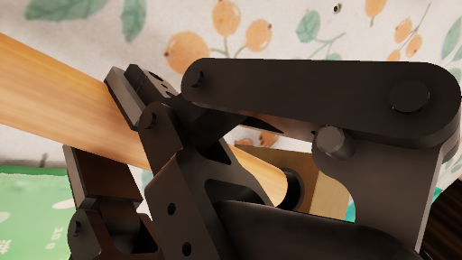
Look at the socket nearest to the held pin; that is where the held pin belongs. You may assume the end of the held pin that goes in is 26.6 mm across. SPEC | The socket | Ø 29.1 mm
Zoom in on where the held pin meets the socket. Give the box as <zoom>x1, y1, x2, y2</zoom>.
<zoom>240, 140, 340, 240</zoom>
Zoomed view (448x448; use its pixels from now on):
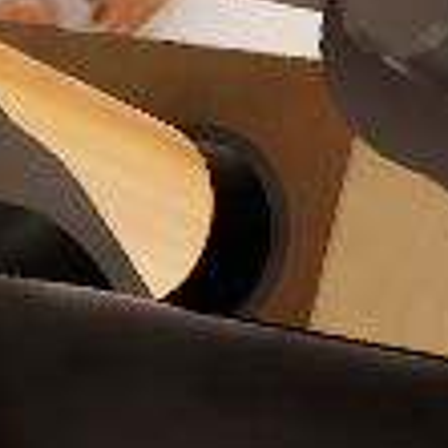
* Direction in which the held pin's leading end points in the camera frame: [0.69, 0.37, 0.62]
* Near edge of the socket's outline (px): (264, 269)
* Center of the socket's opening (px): (182, 235)
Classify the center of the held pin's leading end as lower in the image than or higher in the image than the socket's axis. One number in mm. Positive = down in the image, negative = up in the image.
0
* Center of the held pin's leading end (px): (138, 214)
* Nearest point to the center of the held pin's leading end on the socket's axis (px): (137, 217)
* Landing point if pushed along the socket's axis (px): (183, 232)
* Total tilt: 2 deg
